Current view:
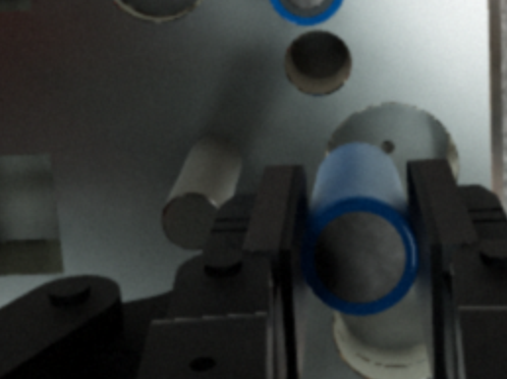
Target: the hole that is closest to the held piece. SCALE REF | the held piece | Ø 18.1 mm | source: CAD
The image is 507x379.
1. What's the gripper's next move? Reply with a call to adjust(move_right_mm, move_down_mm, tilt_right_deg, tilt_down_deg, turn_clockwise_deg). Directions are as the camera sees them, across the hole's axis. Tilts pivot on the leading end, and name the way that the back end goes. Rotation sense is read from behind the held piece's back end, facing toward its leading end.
adjust(-9.6, -10.7, 1, 11, 0)
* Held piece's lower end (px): x=357, y=183
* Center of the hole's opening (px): x=318, y=63
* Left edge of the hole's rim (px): x=285, y=63
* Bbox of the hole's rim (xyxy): [286, 32, 349, 93]
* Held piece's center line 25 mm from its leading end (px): x=358, y=206
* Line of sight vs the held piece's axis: 10 deg
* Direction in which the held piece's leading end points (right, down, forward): [0.05, 0.00, 1.00]
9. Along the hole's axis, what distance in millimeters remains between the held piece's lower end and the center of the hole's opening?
Can't tell exactly when looking along the axis: probably 48 to 76 mm. A side view would help.
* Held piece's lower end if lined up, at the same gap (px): x=313, y=135
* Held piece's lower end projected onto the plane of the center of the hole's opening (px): x=351, y=99
